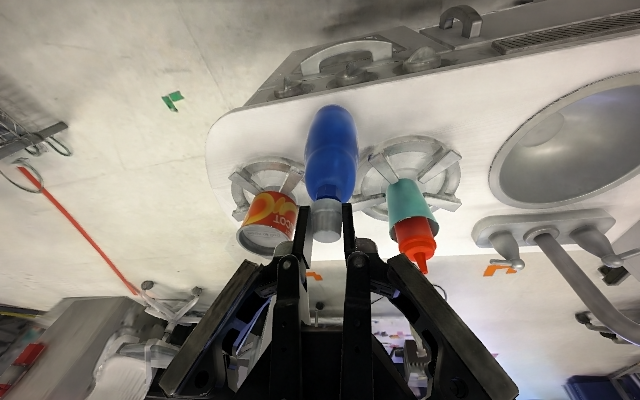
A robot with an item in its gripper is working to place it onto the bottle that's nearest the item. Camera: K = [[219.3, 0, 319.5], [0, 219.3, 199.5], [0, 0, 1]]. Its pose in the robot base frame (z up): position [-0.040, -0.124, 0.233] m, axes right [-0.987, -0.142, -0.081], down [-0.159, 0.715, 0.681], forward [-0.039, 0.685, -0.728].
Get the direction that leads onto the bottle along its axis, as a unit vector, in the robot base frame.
[0.00, 0.00, -1.00]
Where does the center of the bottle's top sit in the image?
(327, 203)
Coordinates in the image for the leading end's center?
(327, 208)
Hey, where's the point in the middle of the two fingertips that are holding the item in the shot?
(326, 212)
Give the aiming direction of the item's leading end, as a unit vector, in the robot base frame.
[0.07, -0.17, -0.98]
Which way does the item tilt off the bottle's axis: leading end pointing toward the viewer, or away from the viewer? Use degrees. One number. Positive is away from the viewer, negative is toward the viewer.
-10
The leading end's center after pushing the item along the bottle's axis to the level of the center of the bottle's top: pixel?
(327, 203)
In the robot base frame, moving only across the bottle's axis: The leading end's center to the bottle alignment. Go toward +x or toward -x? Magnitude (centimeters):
-x, 0.02 cm
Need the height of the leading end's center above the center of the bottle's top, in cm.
0.48 cm
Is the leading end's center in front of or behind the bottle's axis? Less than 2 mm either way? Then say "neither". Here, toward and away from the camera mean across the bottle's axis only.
neither
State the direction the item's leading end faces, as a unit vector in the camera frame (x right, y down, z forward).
[0.04, -0.80, 0.59]
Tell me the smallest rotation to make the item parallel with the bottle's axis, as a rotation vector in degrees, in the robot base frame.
[10, 4, 0]
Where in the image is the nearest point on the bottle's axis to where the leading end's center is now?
(327, 208)
